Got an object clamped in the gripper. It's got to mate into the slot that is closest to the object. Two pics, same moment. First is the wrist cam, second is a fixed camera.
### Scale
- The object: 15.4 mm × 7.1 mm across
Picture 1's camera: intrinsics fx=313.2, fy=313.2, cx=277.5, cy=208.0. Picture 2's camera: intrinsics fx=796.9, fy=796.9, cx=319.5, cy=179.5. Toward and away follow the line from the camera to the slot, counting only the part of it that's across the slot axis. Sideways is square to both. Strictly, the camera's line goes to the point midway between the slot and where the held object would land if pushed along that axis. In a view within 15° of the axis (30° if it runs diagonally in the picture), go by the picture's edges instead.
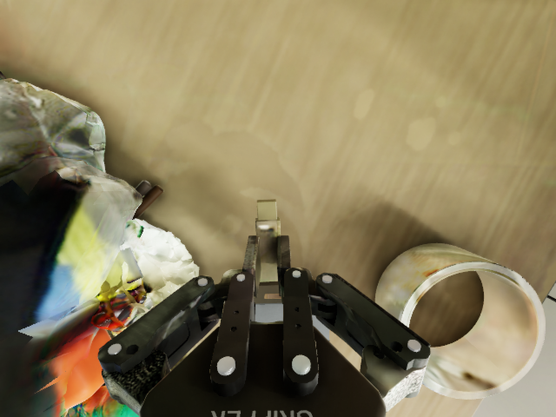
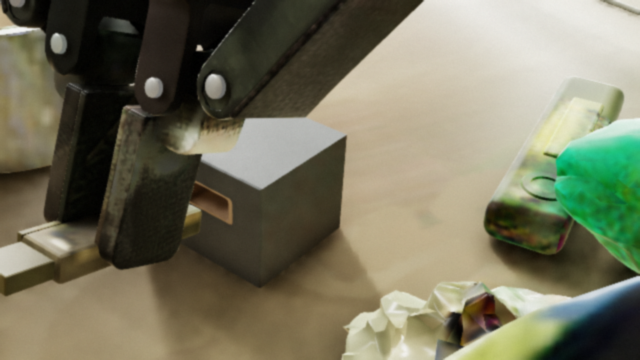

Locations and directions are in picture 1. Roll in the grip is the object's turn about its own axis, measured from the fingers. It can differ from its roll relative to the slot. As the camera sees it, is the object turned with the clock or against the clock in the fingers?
against
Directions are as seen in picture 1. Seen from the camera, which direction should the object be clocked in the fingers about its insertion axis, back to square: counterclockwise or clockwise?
clockwise
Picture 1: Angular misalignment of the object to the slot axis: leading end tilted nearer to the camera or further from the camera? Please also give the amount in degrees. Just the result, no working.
13° further
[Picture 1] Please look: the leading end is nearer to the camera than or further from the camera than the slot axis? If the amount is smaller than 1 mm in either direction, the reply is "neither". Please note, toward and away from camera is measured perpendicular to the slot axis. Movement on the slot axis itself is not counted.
Nearer
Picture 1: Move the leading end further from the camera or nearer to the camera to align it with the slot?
Further
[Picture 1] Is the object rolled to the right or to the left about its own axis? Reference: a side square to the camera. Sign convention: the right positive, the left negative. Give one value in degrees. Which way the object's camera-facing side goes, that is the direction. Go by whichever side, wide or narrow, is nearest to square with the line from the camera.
0
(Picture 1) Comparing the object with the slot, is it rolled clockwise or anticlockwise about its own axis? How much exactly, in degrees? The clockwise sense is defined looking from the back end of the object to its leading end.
3° anticlockwise
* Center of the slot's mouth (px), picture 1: (277, 296)
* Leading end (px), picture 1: (270, 279)
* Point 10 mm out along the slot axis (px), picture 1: (277, 282)
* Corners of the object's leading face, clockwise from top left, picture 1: (259, 277), (281, 276), (282, 281), (258, 282)
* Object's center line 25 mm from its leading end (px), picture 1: (268, 245)
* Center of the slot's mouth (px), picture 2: (207, 199)
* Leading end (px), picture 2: (181, 210)
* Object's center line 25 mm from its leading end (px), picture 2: (105, 235)
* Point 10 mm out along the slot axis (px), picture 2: (181, 215)
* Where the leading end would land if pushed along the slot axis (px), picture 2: (218, 188)
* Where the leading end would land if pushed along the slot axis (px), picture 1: (271, 299)
